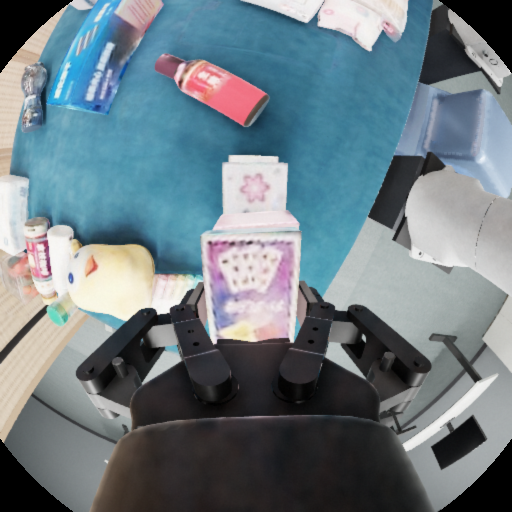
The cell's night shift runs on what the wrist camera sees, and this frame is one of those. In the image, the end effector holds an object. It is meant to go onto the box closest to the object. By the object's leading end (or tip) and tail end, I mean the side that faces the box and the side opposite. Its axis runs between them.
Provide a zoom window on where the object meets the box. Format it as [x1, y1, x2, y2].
[140, 160, 350, 370]
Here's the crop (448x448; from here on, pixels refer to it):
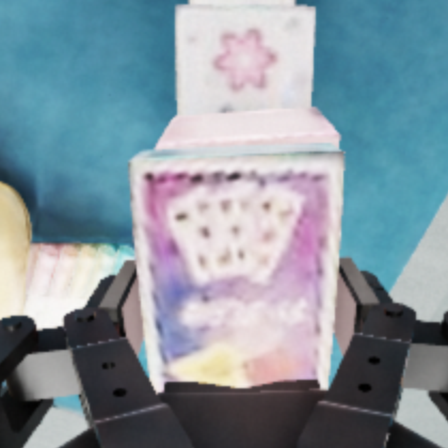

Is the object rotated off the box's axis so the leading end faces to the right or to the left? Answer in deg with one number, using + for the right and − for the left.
-0.3

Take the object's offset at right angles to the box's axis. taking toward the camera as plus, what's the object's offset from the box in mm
+3.0 mm

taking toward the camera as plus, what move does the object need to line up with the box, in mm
-3.0 mm

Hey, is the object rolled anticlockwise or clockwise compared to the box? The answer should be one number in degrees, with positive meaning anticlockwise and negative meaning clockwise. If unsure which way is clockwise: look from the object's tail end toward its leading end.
0.2

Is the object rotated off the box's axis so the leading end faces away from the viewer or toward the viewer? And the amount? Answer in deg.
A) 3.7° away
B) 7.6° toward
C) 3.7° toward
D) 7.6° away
D

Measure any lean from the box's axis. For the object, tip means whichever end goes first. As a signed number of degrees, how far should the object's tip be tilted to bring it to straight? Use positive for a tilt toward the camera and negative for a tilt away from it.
+7.6°

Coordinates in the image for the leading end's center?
(237,280)

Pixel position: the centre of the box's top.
(242,262)

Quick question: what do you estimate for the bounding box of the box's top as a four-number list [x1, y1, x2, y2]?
[144, 134, 341, 359]

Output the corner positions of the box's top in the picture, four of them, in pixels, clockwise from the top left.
(144,135), (341,134), (320,357), (166,359)

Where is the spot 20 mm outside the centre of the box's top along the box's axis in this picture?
(243,291)

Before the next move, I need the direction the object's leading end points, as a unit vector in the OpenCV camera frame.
[-0.03, -0.26, 0.96]

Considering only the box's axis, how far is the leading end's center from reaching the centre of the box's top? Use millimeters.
17.6 mm

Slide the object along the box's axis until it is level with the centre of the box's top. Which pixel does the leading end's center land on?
(236,255)
